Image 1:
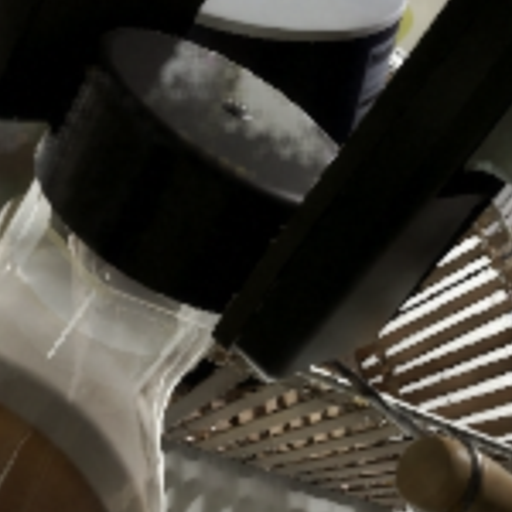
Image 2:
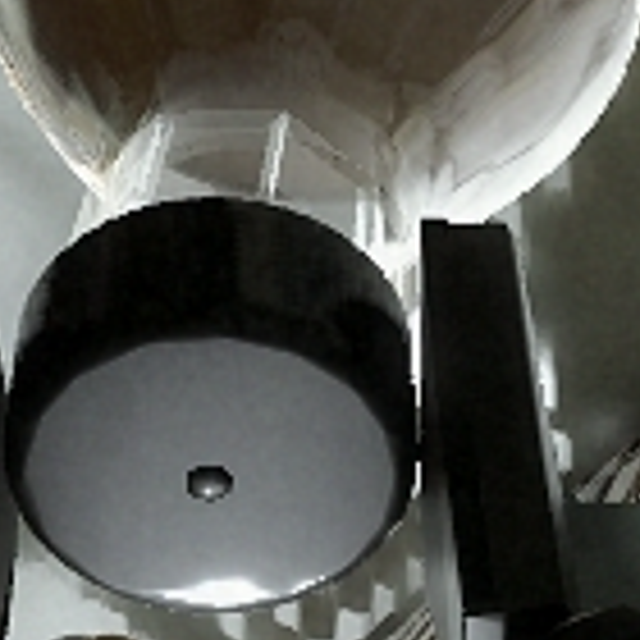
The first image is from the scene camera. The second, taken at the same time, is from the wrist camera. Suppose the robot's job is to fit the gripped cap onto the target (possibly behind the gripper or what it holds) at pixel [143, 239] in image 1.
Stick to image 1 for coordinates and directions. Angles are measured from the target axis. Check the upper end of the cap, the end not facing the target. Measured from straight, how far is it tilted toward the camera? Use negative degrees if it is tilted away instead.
-2°
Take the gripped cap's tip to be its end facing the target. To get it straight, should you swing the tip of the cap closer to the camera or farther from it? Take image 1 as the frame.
farther
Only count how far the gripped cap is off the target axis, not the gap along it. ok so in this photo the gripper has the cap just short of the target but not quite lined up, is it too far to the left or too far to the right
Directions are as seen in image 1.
too far to the right
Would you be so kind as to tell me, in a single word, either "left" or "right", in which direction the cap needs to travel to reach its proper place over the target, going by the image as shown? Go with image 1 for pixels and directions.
left
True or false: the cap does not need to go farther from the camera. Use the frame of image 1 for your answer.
True
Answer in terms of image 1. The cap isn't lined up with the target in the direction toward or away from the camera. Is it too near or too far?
Too far
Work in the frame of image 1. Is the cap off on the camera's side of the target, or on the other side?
the other side
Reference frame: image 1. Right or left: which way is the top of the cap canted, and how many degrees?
Left, 4 degrees
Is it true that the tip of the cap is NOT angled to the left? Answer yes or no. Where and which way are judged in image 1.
yes
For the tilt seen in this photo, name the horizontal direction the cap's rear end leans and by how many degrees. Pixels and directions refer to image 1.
Left, 4°
